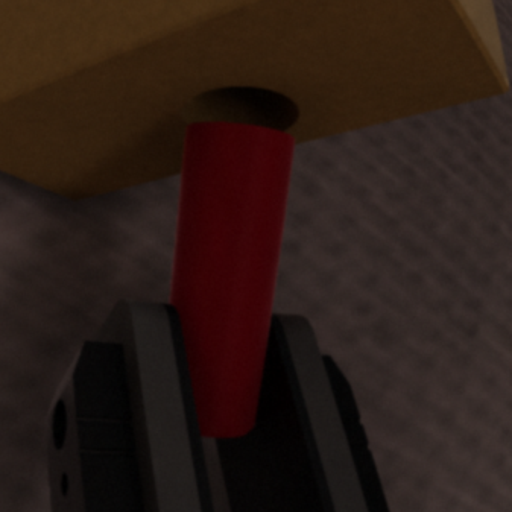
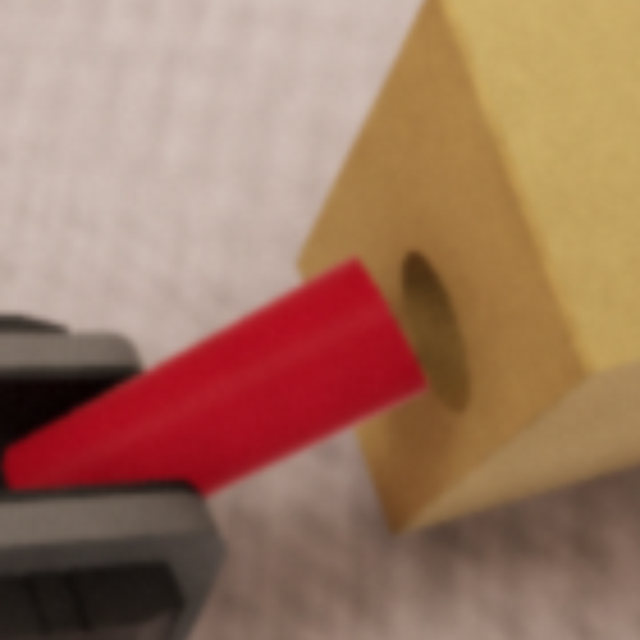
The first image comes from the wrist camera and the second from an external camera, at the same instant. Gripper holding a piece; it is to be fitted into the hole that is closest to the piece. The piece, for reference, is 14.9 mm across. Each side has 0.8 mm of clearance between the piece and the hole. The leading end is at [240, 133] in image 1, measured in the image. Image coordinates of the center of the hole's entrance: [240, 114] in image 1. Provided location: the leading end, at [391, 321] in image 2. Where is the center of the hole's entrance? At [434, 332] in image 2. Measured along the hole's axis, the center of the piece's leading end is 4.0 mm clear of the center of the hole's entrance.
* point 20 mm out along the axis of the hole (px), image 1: [240, 250]
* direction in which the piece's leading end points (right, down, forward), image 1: [0.12, -0.99, 0.05]
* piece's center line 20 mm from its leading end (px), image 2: [209, 416]
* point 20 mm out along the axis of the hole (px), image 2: [240, 387]
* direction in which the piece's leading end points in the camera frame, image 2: [0.87, -0.47, -0.12]
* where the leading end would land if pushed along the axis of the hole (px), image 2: [430, 310]
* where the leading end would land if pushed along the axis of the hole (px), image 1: [240, 107]
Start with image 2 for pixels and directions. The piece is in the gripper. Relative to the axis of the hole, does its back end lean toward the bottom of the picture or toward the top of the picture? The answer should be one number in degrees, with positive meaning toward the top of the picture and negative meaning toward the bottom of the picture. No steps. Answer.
-12
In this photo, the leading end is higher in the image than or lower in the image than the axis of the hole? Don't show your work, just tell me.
higher
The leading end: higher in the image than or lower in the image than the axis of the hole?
higher
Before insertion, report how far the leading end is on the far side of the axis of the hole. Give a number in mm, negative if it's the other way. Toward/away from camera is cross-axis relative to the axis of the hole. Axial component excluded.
-0.8
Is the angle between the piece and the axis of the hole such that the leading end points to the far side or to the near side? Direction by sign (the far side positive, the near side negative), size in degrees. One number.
-12
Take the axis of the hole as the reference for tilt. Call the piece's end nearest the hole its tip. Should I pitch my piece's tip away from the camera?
Yes.
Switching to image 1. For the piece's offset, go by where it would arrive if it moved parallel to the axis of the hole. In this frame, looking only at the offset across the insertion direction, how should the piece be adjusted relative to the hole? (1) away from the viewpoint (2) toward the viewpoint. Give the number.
1
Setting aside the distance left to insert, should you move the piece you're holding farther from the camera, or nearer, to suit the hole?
Farther
